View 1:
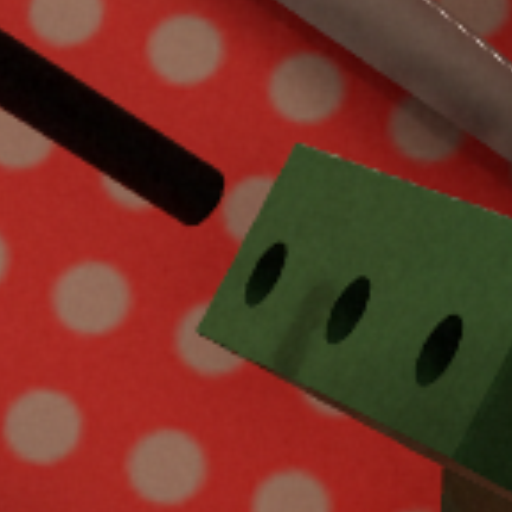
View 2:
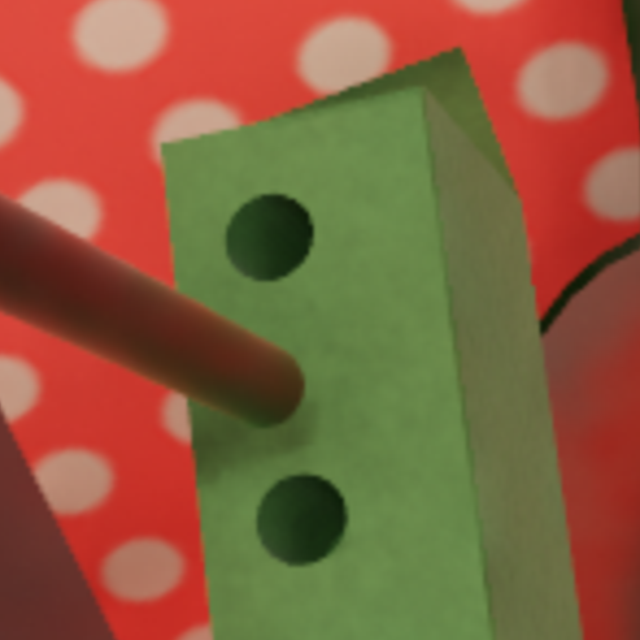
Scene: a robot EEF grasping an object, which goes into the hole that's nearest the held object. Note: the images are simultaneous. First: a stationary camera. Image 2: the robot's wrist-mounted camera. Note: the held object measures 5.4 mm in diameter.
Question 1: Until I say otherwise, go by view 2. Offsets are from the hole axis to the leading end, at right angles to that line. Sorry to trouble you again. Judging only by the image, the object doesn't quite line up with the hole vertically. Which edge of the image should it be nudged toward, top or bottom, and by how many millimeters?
Bottom, 5.5 mm
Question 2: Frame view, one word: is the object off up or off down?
up
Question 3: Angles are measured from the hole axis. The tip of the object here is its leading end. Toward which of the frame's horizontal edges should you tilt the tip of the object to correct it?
Toward the bottom edge
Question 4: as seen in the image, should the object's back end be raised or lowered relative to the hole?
it should be raised.
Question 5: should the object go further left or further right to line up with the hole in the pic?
further left
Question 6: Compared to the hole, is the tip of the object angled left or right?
Left.
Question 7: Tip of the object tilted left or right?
Left
